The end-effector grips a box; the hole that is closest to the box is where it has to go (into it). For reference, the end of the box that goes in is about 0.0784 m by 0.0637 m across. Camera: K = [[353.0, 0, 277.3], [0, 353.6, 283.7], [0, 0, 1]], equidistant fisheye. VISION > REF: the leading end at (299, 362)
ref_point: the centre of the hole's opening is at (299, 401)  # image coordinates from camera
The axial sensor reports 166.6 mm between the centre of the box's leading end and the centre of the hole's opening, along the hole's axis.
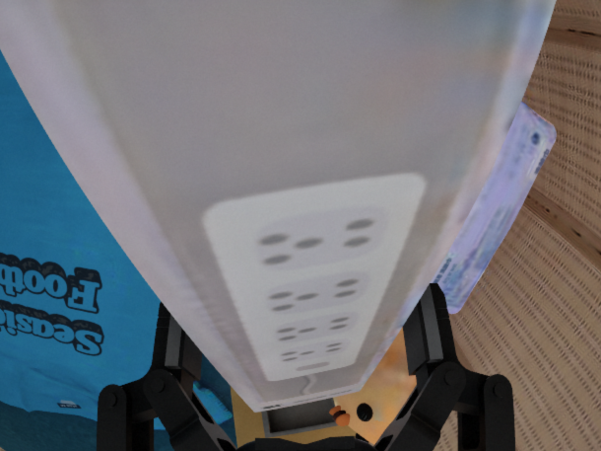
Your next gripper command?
Shift the box 0.9 mm to the left and 2.7 mm toward the bottom of the picture. Then push it straight in.
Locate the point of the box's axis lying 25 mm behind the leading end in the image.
(299, 351)
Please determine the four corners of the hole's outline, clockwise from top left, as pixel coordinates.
(262, 380), (326, 370), (336, 421), (269, 433)
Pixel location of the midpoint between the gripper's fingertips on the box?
(301, 271)
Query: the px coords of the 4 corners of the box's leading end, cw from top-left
(242, 332), (339, 314), (360, 391), (254, 413)
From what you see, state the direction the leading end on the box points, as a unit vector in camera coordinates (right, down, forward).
[0.07, 0.49, 0.87]
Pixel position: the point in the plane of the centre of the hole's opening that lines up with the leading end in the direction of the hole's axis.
(299, 399)
